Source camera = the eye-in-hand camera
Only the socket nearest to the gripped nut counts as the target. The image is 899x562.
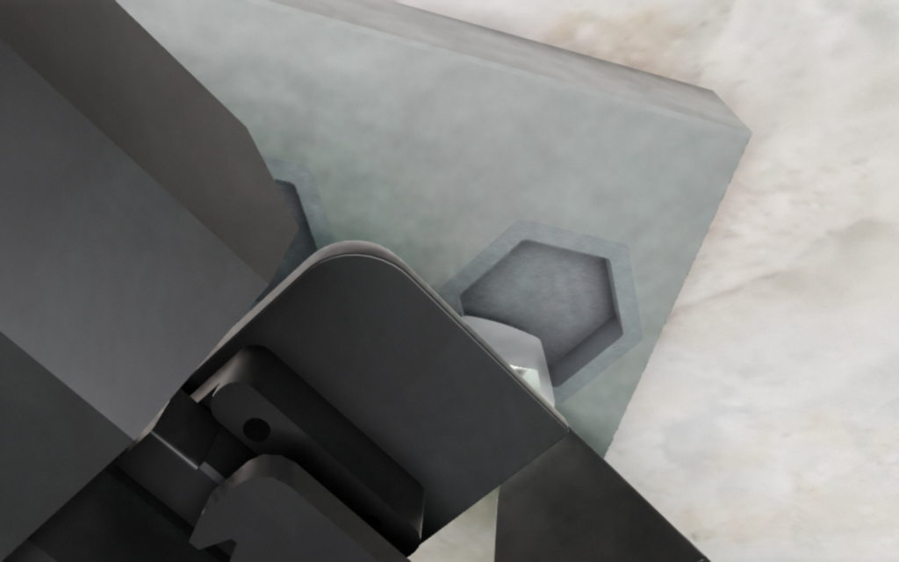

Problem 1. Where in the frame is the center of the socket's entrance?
[541, 316]
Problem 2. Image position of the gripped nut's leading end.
[483, 375]
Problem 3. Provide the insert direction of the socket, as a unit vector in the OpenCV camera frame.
[-0.05, -0.48, 0.87]
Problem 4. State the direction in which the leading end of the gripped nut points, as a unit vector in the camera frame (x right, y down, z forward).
[0.13, -0.48, 0.87]
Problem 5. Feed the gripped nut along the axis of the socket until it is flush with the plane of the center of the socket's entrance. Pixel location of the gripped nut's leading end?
[481, 363]
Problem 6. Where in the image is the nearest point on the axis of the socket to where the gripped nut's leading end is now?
[544, 327]
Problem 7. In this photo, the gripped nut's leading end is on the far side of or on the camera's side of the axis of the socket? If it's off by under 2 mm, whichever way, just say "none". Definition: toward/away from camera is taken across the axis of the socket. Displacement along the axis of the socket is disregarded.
Far side
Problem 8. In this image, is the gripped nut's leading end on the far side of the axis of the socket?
Yes
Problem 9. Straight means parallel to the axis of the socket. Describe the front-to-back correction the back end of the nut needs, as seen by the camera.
Leaning away from the camera
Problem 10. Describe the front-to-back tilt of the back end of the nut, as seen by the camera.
Leaning toward the camera
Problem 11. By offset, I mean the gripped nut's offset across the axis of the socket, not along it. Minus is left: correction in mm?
12 mm
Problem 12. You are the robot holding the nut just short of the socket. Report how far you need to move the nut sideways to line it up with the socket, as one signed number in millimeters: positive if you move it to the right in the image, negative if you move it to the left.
+12 mm
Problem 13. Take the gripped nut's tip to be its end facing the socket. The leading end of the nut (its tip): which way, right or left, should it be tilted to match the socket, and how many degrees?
Left, 10°
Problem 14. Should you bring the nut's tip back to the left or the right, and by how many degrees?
The left, 10°
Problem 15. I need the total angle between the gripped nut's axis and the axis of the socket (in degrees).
10°
